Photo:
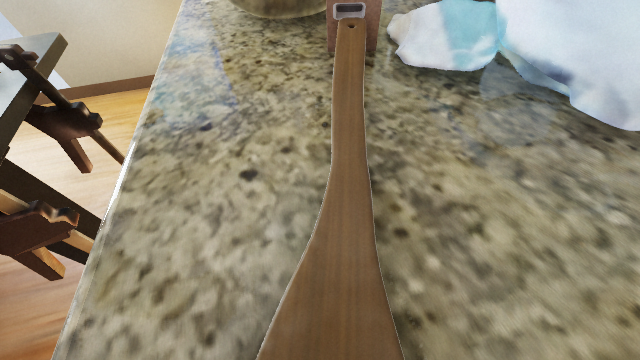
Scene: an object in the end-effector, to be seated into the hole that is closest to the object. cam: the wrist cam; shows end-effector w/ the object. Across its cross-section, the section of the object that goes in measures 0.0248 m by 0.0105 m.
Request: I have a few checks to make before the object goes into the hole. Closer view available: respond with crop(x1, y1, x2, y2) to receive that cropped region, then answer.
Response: crop(290, 0, 400, 110)
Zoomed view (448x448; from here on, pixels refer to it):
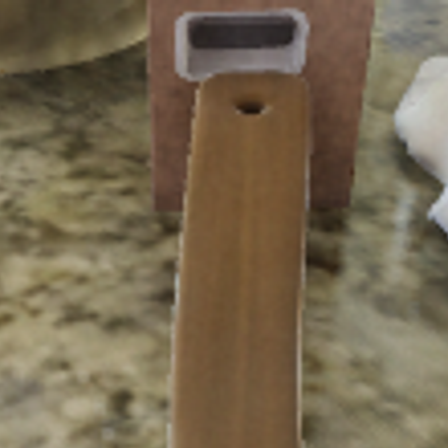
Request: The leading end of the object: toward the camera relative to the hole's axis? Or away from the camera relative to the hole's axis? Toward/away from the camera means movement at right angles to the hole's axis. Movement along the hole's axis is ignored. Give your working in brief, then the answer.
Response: Leading end at x=252, y=91, hole at x=240, y=46
Gap along the axis ≈ 6.0 mm
Pushed straight in, it lands at x=252, y=81
Its miss has a component of 36.4 px away from the camera
Scale that way ≈ 5.13 px/mm
Offset = 36.4 / 5.13 = 7.1 mm
Final answer: away
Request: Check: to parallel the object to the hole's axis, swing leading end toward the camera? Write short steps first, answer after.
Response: If it were straight, the object would be seen about 18° from end-on
It's seen about 22° from end-on
Its rear end leans 22 - 18 = 4° away from the camera, so its leading end points toward the camera
Final answer: no
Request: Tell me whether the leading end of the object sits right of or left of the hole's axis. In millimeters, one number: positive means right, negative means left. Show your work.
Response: Leading end at x=252, y=91, hole at x=240, y=46
Gap along the axis ≈ 6.0 mm
Pushed straight in, it lands at x=252, y=81
Its miss has a component of 12.7 px right
Scale that way ≈ 4.45 px/mm
Offset = 12.7 / 4.45 = 2.9 mm
Final answer: +2.9
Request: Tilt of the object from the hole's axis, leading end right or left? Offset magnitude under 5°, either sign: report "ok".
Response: ok
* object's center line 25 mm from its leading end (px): x=250, y=145
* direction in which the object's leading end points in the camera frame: [0.09, -0.83, 0.55]
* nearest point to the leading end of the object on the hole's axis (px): x=240, y=55
